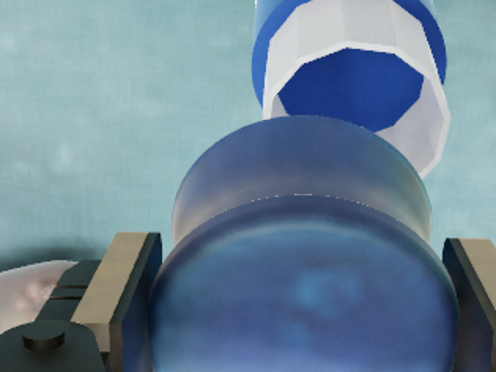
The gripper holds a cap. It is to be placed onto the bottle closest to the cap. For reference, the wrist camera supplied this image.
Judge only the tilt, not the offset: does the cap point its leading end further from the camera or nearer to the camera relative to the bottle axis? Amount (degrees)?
further, 0.6 degrees
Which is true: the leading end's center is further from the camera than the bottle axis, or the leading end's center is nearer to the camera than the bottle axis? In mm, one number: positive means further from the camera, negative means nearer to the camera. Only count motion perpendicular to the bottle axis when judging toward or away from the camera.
1.2
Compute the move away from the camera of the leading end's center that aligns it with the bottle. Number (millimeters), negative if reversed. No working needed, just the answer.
-1.2
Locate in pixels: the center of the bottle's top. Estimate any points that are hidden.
(355, 128)
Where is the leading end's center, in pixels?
(301, 229)
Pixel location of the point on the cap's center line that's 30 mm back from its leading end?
(302, 339)
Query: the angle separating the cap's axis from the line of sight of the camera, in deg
34.1 degrees
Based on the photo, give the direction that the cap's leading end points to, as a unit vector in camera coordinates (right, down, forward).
[0.02, -0.53, 0.85]
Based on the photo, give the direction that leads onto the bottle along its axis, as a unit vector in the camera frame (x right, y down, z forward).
[0.02, -0.54, 0.84]
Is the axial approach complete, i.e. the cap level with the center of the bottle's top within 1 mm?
no
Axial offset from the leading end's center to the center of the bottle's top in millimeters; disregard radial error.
34.1 mm
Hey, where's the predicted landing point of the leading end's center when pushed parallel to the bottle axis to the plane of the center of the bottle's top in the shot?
(300, 137)
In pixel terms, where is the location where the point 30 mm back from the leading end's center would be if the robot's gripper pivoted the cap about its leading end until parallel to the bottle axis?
(302, 340)
